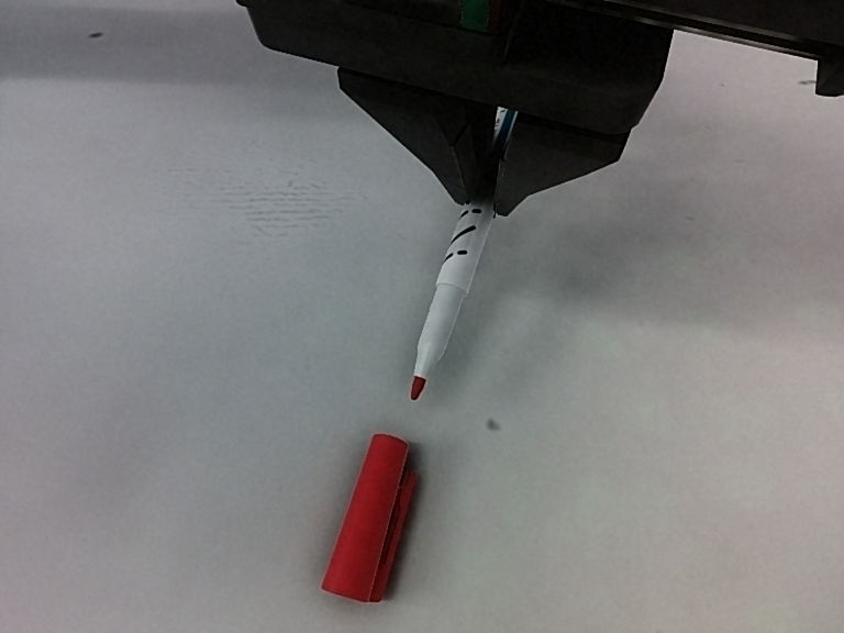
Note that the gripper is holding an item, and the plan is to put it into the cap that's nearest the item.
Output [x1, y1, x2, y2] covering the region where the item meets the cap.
[320, 270, 500, 450]
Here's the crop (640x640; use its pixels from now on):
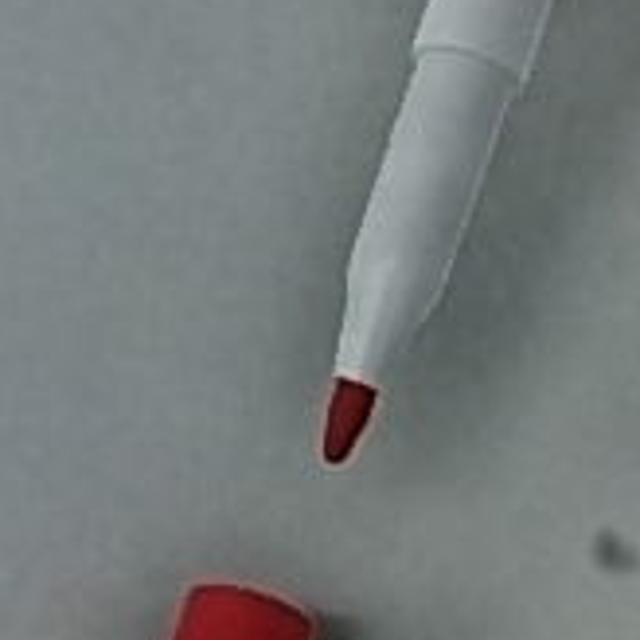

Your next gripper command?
Swing the item's tail end 3 deg left and 14 deg away from the camera, pivoting on its leading end. Move the item 2.8 mm left and 8.0 mm away from the camera. Then guide it straight in.
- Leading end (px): (331, 464)
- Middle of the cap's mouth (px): (251, 609)
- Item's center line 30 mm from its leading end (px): (447, 126)
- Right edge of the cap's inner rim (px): (307, 626)
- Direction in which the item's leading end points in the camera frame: [-0.32, 0.90, -0.29]
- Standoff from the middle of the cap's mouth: 10.7 mm
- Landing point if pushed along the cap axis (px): (294, 591)
